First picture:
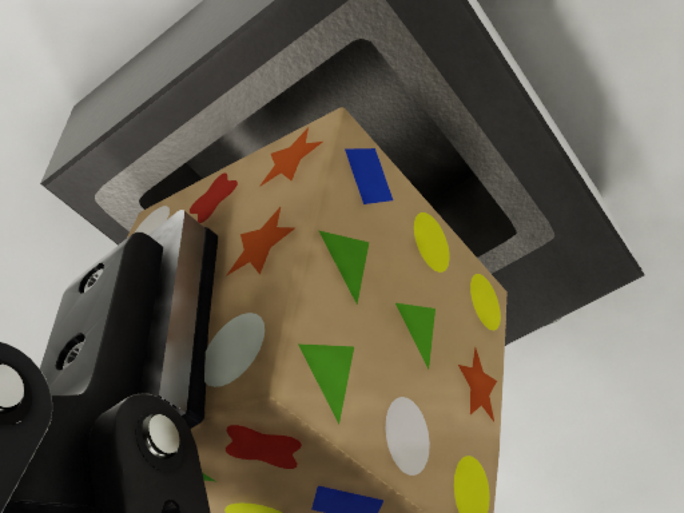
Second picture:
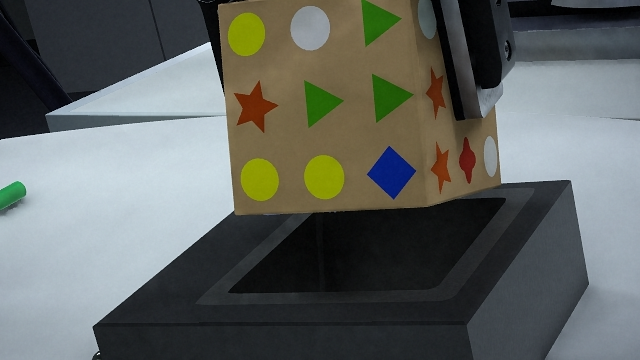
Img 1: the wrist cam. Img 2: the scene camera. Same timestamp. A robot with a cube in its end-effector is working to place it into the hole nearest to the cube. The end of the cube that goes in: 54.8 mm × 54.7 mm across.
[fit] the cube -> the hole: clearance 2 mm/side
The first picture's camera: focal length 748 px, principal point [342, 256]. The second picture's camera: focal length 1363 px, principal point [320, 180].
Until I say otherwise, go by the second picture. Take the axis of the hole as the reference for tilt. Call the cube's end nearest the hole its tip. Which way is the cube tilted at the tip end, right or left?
Left
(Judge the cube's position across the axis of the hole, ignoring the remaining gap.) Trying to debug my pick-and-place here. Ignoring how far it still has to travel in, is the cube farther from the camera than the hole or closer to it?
Farther
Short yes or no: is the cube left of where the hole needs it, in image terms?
No
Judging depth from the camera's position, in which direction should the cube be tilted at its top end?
Toward the camera's position
